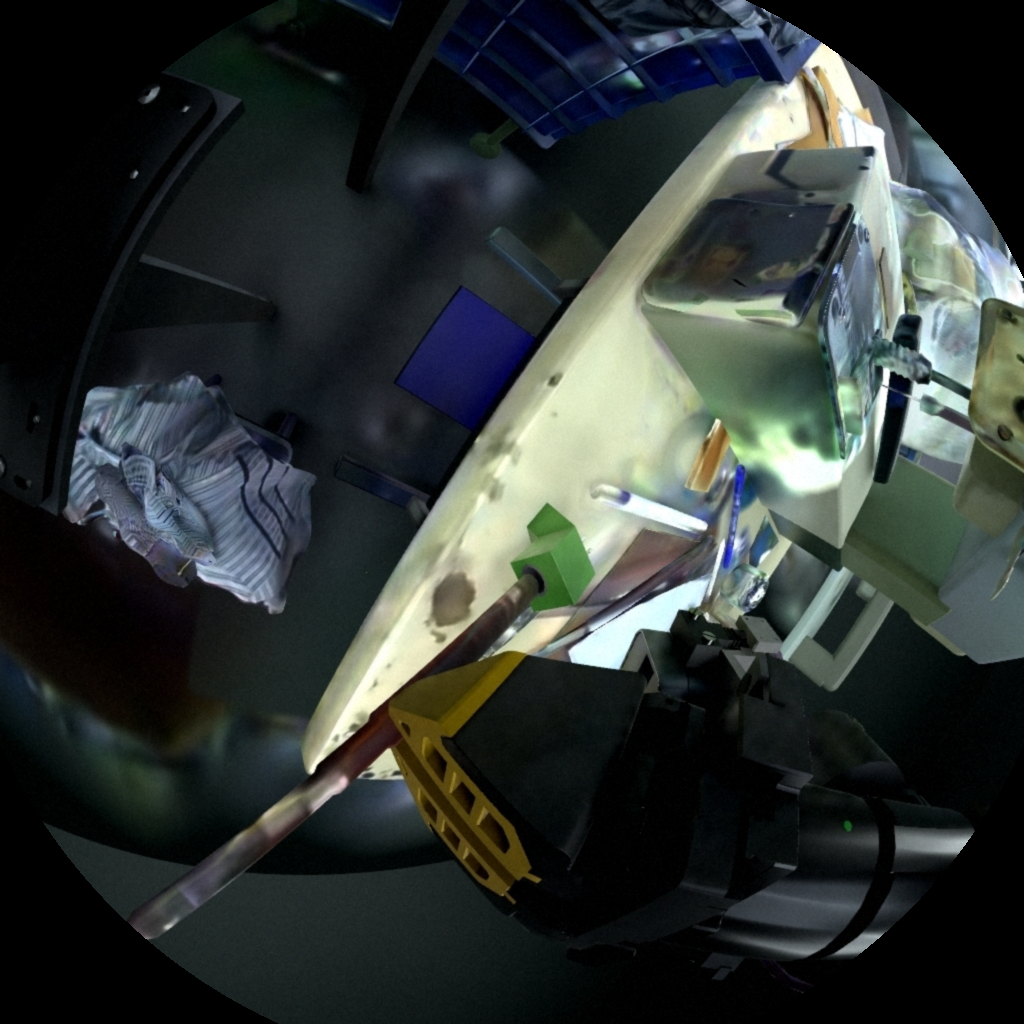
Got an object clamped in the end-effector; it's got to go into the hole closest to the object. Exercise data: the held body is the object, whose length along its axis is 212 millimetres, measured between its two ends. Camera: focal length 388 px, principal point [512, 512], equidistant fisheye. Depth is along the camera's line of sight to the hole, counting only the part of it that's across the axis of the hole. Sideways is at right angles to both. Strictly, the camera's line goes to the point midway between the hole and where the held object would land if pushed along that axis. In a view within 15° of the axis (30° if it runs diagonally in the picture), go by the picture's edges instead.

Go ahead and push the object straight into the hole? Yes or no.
No. Tilt the object's back end 6° away from the camera, pivoting on its leading end. Then push it straight in.
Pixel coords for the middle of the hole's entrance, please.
[534, 580]
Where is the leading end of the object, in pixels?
[532, 582]
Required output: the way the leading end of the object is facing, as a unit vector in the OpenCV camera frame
[0.43, -0.24, 0.87]
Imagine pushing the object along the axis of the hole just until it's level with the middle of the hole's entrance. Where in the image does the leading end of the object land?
[534, 580]
